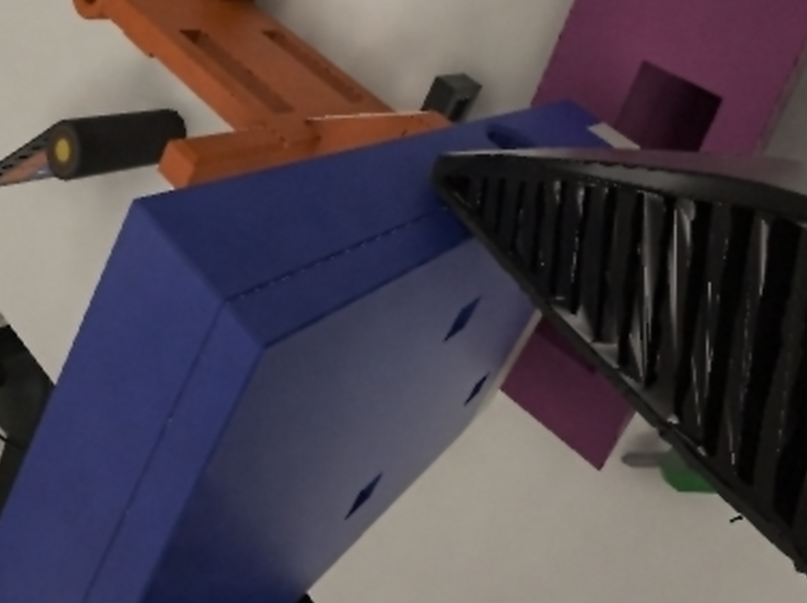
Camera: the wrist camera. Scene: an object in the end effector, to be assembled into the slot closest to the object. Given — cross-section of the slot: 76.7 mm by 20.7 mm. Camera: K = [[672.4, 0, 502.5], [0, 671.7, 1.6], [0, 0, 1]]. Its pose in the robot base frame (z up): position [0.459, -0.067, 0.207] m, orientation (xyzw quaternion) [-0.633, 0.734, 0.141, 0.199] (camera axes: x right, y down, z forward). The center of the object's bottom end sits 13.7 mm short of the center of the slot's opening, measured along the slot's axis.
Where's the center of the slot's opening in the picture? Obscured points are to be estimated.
(618, 218)

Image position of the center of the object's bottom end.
(528, 254)

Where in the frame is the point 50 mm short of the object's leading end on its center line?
(404, 338)

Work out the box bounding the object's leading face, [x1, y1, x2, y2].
[430, 98, 640, 405]

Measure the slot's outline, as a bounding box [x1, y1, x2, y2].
[525, 59, 723, 375]

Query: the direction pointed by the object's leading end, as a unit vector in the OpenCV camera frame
[0.46, 0.04, 0.89]

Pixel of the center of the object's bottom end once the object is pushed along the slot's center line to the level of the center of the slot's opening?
(551, 239)

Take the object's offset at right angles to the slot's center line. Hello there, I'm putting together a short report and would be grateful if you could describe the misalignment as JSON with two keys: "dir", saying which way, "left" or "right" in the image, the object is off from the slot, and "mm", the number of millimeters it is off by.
{"dir": "left", "mm": 18.0}

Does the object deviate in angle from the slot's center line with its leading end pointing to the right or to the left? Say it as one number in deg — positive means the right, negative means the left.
-1

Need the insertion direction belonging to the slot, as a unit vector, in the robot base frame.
[0.00, 0.00, -1.00]

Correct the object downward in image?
No

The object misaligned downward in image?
Yes

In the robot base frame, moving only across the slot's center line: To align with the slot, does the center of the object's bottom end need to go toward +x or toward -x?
+x

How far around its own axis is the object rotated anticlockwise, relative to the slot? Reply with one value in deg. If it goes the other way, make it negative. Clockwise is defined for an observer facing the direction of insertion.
-6

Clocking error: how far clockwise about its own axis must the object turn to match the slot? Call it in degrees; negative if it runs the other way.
-6

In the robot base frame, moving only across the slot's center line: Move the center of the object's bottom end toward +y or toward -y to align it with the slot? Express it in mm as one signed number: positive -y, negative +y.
18.8
